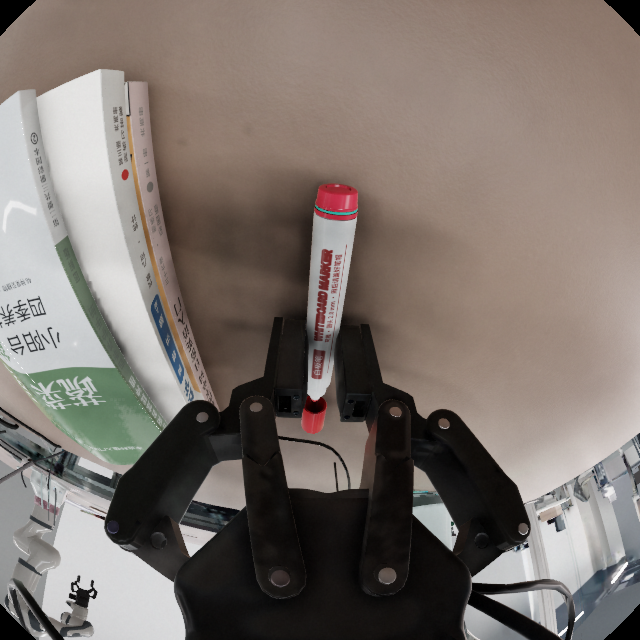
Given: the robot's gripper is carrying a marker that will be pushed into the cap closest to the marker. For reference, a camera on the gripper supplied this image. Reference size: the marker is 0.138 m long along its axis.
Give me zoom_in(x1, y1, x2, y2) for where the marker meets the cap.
zoom_in(270, 350, 370, 450)
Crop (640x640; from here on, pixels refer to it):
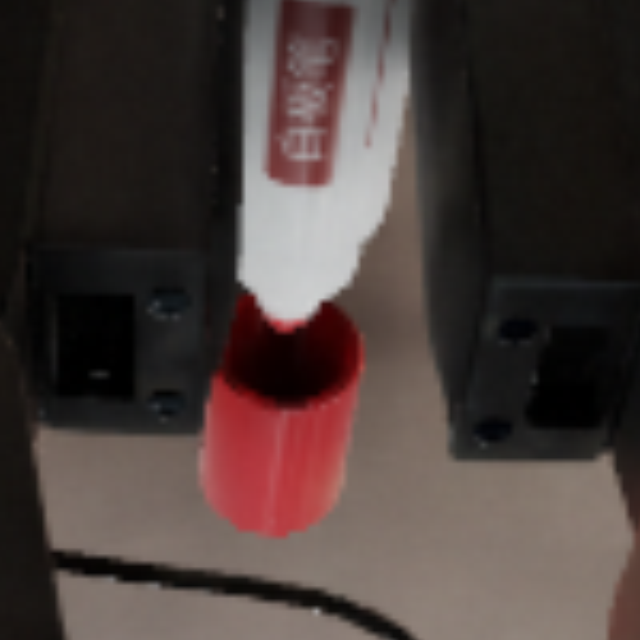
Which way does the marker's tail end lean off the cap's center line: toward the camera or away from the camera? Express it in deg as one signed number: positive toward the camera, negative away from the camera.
1
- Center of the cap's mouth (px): (286, 347)
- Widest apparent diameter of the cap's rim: 128 px
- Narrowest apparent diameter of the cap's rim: 106 px
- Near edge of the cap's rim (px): (280, 401)
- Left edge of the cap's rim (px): (221, 339)
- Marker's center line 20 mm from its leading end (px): (297, 216)
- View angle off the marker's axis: 32 deg
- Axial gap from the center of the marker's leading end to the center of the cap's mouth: 5.0 mm
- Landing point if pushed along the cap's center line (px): (282, 351)
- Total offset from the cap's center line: 0.7 mm
